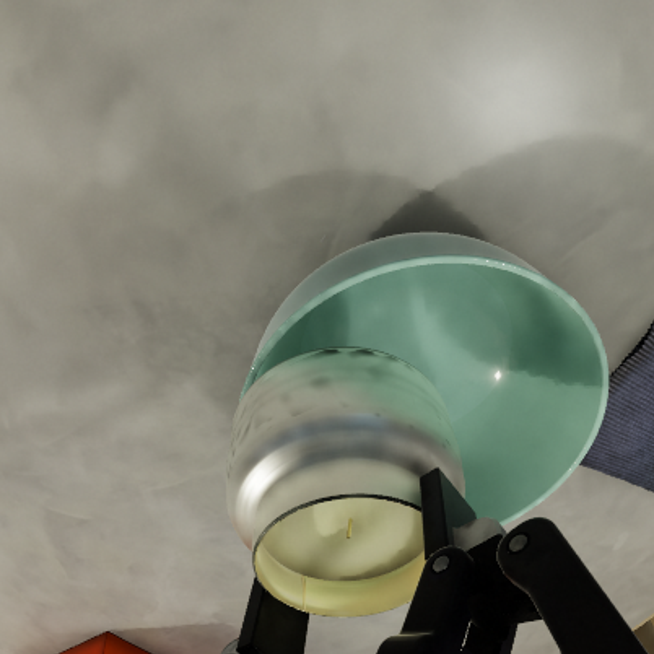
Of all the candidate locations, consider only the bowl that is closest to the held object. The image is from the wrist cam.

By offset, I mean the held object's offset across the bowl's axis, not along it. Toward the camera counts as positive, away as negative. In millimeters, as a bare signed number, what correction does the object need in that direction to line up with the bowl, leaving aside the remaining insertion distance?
-12.2

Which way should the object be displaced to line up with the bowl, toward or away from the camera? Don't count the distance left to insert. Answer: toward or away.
away

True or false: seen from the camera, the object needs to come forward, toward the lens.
False

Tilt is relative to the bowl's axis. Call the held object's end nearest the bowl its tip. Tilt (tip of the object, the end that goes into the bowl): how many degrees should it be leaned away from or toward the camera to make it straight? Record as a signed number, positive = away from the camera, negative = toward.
-2°

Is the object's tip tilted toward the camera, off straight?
No.

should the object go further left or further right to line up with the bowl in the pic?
further right

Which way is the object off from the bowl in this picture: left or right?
left
